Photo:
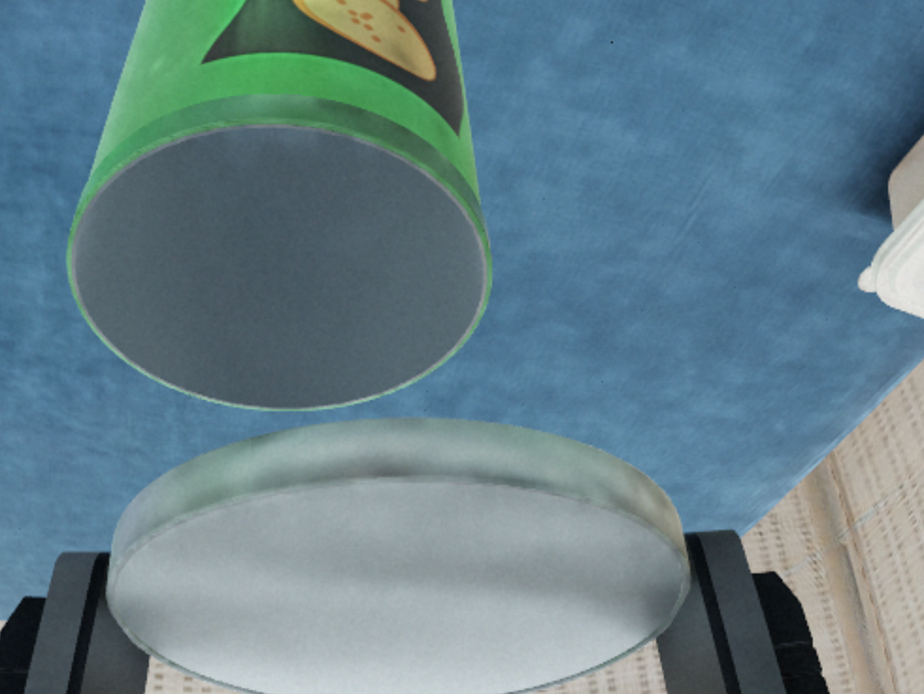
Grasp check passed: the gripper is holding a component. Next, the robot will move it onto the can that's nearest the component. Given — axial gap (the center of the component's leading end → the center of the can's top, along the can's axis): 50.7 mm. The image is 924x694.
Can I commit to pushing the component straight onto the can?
No. Move the component 16.9 mm left and 4.7 mm farther from the camera. Then push it straight on.
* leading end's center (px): [398, 575]
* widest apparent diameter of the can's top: 429 px
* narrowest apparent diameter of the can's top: 292 px
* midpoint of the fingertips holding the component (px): [398, 587]
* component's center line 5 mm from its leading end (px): [399, 613]
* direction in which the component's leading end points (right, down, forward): [-0.04, -0.80, 0.60]
